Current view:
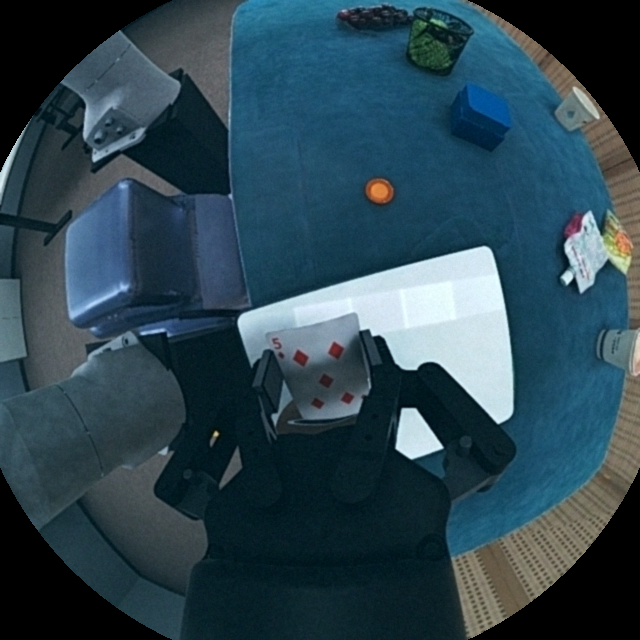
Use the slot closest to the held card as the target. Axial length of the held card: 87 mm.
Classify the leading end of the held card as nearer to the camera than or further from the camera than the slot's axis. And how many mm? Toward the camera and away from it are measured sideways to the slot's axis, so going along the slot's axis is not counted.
nearer, 6.2 mm
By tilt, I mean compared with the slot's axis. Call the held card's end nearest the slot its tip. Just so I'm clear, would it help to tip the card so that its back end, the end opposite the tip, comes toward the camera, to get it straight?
No
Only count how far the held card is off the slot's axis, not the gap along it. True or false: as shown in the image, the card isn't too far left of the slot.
True
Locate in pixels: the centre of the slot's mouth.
(327, 419)
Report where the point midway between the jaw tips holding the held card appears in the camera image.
(319, 354)
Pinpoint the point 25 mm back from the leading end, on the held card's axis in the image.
(331, 396)
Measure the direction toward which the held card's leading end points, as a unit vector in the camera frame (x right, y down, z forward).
[0.22, 0.84, 0.49]
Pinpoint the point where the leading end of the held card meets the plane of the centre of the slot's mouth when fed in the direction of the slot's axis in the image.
(339, 422)
